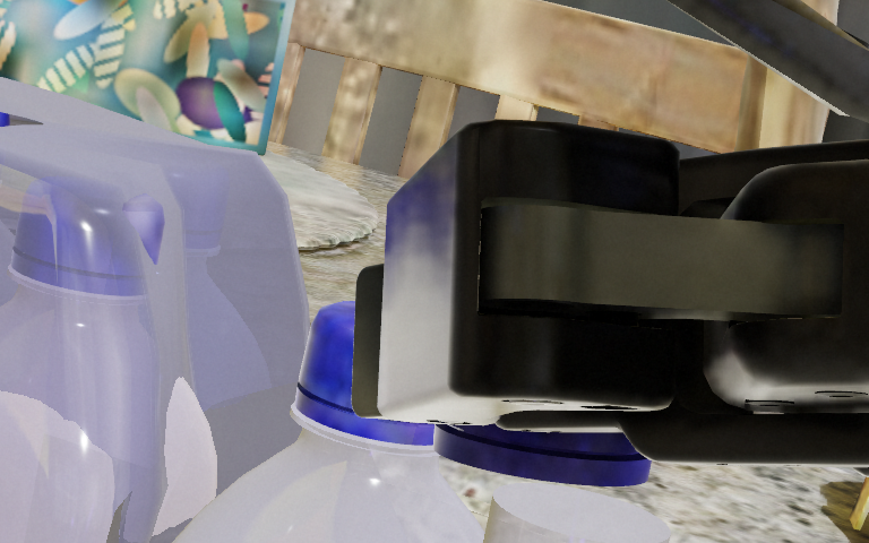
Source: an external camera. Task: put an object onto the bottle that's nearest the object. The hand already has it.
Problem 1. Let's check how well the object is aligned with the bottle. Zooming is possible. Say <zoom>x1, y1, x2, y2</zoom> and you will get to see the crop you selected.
<zoom>270, 63, 750, 543</zoom>
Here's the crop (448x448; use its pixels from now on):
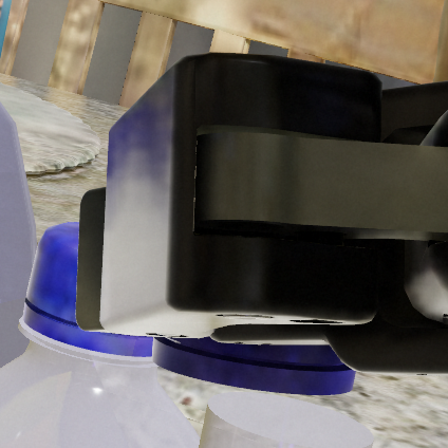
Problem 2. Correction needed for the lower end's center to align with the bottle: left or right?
Right
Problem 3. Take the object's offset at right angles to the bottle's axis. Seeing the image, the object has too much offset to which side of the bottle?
The left
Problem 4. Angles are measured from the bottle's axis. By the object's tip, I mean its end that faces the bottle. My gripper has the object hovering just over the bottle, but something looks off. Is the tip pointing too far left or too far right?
Too far right.
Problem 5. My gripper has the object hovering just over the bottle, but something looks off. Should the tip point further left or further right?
Further left.
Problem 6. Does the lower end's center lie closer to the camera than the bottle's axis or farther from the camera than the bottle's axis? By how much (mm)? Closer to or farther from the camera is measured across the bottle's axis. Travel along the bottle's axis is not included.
Closer, 5.1 mm
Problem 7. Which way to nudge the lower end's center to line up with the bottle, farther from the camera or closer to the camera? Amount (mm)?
Farther, 5.1 mm
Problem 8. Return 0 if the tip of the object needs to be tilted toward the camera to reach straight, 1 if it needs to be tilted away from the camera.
1
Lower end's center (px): (251, 373)
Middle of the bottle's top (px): (290, 419)
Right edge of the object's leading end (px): (353, 390)
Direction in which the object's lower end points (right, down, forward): [-0.15, 0.99, 0.08]
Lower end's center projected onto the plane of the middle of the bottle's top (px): (242, 416)
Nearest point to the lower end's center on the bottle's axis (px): (300, 376)
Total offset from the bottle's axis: 8.9 mm
